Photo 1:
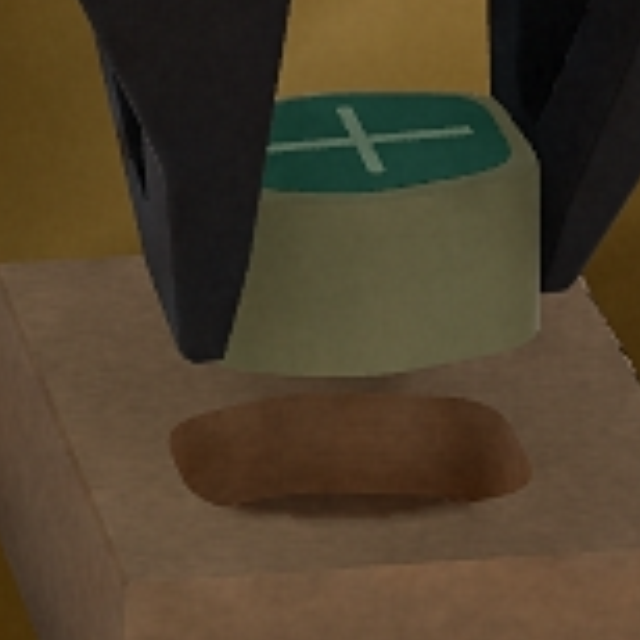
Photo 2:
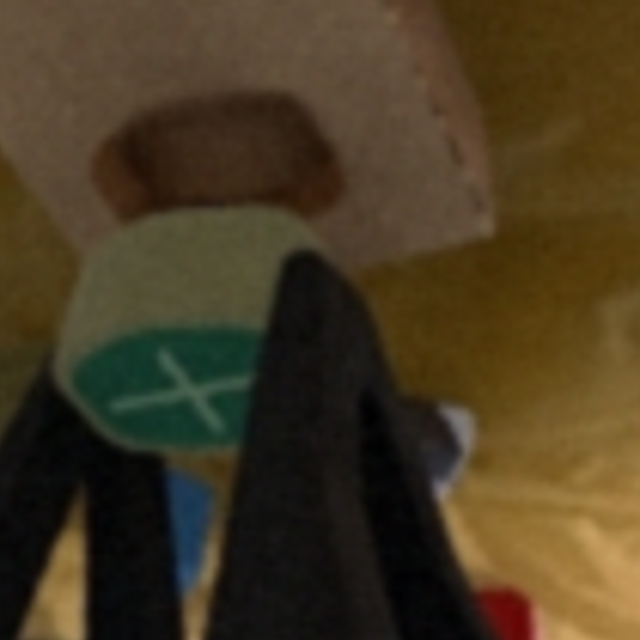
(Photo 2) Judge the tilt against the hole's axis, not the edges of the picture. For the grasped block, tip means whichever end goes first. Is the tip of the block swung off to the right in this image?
Yes.
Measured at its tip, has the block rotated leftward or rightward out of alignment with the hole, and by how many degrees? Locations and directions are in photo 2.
Rightward, 2°
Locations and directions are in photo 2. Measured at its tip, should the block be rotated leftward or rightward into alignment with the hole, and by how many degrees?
Leftward, 2°
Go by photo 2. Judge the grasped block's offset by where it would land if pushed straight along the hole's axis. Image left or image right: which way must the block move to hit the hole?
Image left
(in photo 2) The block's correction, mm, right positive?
-1.6 mm
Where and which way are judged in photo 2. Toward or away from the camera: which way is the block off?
Away from the camera
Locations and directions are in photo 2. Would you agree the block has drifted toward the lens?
No
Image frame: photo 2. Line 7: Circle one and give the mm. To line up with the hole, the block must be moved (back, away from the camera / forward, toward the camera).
Forward, toward the camera, 3.5 mm
